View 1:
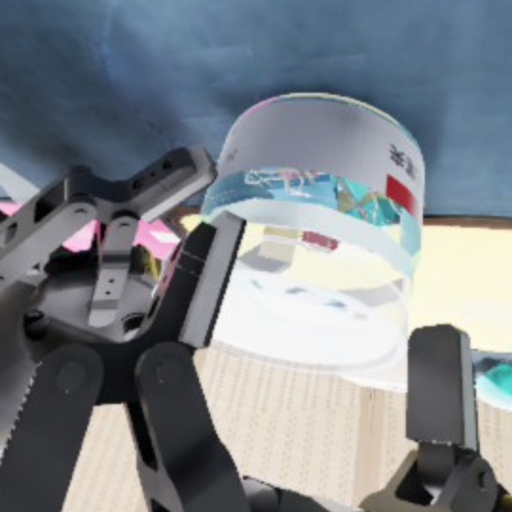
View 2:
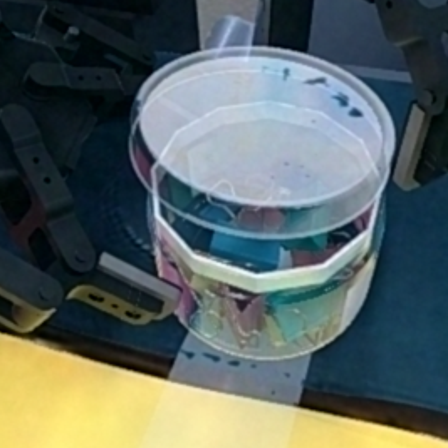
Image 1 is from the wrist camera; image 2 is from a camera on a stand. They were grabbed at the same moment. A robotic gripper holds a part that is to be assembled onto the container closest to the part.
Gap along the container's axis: 14.9 mm
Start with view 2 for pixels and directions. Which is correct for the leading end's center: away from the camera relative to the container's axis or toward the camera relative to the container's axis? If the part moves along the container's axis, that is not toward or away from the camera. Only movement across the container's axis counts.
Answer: Away
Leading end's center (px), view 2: [258, 139]
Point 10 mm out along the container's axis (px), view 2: [265, 159]
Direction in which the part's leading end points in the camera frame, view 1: [0.20, -0.77, 0.61]
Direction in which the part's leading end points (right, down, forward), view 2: [-0.05, 0.77, 0.63]
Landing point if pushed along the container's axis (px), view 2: [258, 164]
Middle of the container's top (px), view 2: [265, 176]
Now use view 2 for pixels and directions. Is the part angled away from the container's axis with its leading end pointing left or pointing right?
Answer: Left
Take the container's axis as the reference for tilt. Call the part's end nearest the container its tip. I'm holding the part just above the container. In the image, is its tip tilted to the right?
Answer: No
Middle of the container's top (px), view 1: [299, 274]
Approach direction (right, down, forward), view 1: [0.23, -0.84, 0.50]
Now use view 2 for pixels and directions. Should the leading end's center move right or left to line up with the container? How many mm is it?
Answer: Right, 3.0 mm
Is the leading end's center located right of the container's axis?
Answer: No
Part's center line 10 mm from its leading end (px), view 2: [260, 119]
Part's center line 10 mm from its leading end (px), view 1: [275, 323]
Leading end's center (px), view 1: [279, 300]
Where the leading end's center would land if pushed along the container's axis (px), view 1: [286, 267]
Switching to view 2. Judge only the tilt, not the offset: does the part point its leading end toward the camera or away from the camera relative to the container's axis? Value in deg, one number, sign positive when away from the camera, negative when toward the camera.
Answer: -6
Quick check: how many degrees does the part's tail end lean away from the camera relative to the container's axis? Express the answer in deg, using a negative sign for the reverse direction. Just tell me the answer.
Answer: 6
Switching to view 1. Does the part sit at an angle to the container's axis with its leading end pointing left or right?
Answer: Left
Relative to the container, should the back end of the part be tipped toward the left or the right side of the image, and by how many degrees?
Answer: Toward the left side, 2 degrees
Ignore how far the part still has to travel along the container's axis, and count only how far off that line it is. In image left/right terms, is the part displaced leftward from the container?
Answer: Yes
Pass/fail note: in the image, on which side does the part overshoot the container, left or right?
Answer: Left
